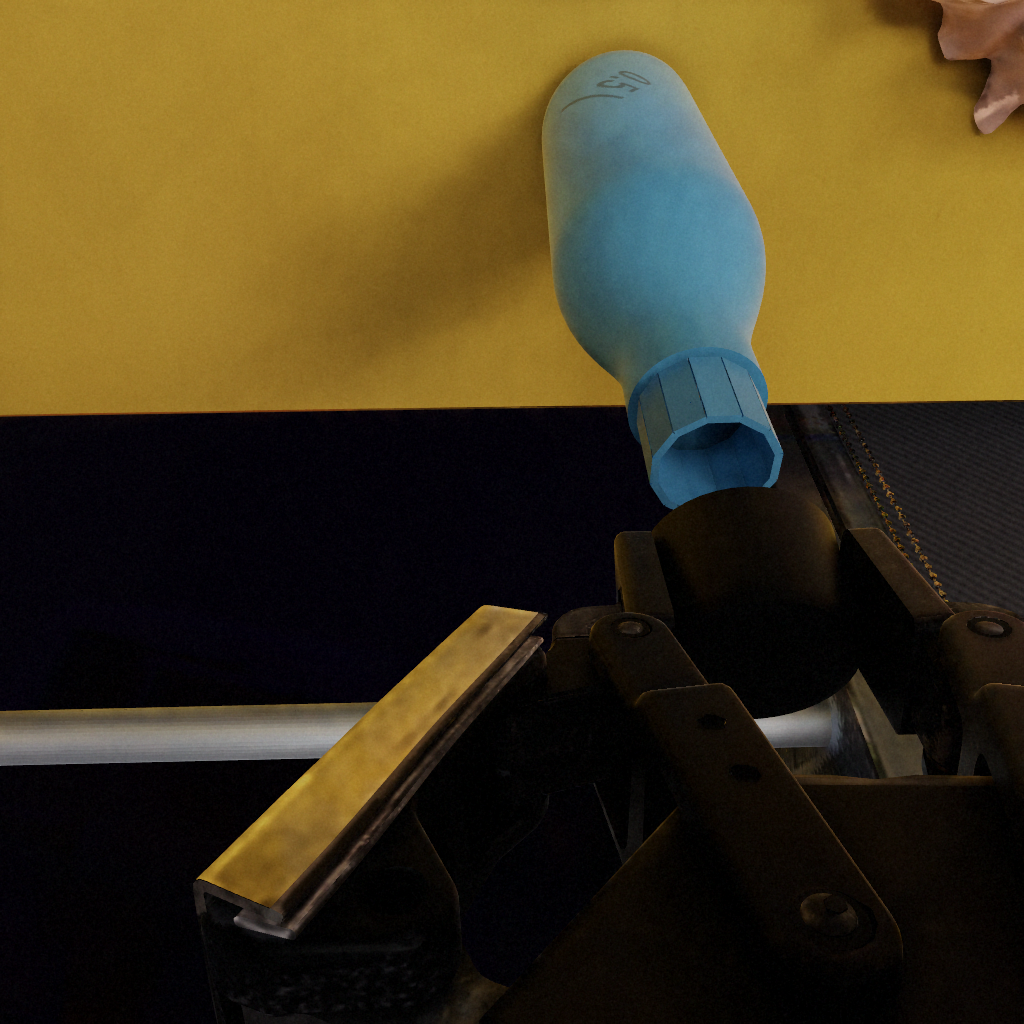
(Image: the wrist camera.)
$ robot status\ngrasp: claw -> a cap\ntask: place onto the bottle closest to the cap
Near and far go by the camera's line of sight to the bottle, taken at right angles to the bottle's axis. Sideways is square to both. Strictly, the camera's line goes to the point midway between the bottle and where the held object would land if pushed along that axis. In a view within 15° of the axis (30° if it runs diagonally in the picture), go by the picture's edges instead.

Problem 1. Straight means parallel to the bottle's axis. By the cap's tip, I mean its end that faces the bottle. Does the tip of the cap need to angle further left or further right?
Further left
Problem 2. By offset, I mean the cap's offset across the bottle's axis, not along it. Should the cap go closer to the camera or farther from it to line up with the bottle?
Farther
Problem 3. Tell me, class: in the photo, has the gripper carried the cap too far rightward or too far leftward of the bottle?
It has carried it too far leftward.
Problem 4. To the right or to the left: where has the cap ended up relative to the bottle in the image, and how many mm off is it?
To the left, 1.0 mm
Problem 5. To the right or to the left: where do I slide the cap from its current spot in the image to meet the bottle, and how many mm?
To the right, 1.0 mm
